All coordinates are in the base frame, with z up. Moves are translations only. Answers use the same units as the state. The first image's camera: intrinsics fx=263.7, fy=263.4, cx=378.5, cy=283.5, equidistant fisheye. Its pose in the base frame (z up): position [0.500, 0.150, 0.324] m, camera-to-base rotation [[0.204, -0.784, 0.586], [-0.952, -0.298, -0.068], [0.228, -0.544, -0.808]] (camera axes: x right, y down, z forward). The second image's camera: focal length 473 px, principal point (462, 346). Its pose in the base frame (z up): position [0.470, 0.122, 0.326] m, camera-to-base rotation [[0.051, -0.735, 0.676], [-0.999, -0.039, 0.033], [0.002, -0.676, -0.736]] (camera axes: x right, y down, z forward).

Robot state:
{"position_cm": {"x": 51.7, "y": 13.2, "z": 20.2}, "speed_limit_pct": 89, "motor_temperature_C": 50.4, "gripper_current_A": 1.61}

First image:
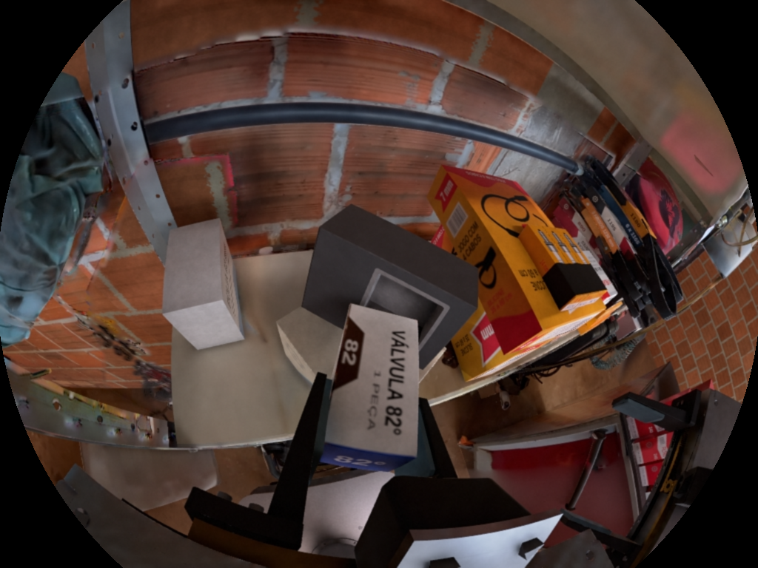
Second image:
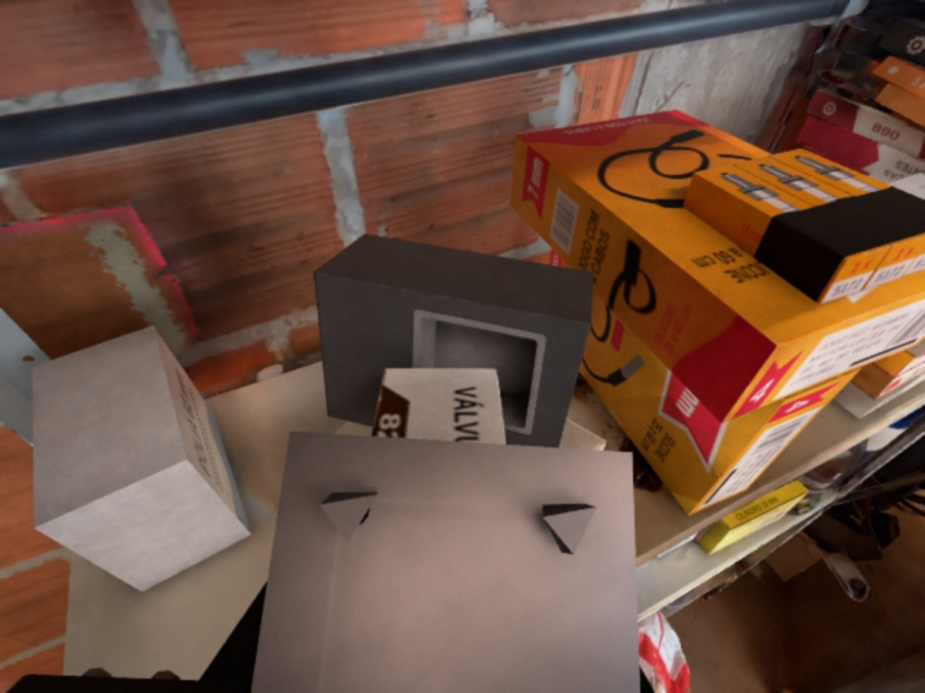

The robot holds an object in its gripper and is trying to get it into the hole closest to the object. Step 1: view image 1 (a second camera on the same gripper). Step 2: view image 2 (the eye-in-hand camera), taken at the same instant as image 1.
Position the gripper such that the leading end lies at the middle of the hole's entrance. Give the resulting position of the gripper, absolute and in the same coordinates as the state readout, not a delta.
{"x": 53.2, "y": 12.2, "z": 20.2}
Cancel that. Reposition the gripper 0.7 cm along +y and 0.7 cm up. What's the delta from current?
{"x": 0.0, "y": 0.7, "z": 0.7}
